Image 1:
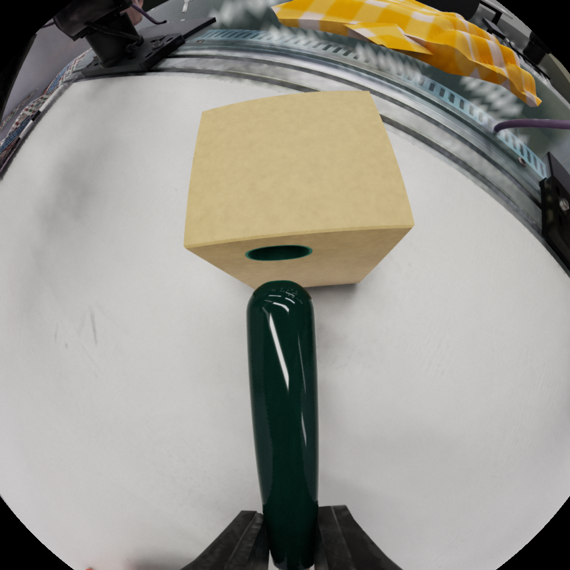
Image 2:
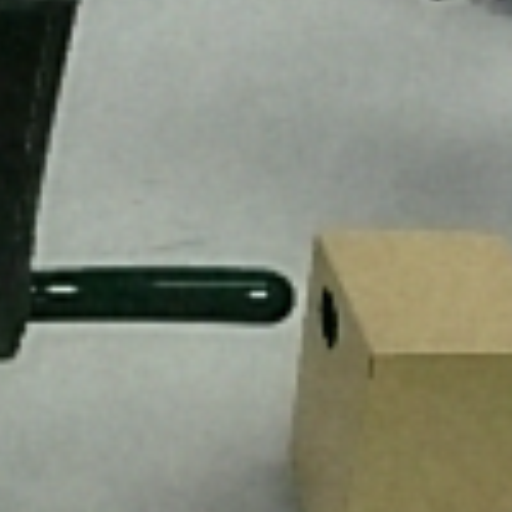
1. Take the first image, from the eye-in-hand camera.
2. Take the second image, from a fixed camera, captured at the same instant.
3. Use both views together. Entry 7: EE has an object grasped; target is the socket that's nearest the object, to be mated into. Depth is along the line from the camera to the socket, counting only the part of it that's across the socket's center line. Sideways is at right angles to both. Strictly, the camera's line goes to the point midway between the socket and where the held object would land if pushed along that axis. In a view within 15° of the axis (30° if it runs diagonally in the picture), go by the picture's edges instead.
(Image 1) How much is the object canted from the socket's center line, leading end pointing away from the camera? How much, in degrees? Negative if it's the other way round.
5.6
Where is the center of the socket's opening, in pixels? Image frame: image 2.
[328, 318]
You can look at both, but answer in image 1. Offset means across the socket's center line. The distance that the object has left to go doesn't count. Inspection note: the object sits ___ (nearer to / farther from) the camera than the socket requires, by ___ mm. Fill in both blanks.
Nearer to, 6 mm
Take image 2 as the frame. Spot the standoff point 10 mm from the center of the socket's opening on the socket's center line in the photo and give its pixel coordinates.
[282, 320]
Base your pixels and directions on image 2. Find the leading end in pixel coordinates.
[294, 298]
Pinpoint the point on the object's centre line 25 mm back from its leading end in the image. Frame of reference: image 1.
[284, 401]
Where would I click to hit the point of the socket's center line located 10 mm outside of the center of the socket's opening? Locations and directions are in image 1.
[281, 294]
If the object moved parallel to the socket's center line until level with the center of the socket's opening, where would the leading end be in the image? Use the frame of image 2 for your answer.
[332, 297]
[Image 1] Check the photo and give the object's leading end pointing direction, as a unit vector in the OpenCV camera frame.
[-0.04, -0.96, 0.26]
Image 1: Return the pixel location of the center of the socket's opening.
[278, 253]
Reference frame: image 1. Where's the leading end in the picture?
[279, 282]
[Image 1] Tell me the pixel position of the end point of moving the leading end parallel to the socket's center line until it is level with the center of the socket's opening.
[277, 245]
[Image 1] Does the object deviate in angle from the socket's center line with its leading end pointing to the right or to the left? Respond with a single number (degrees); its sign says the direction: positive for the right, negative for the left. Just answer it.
0.8
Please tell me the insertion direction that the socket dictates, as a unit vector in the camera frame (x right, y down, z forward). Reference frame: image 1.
[-0.06, -0.98, 0.17]
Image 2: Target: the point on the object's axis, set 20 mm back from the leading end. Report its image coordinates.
[198, 294]
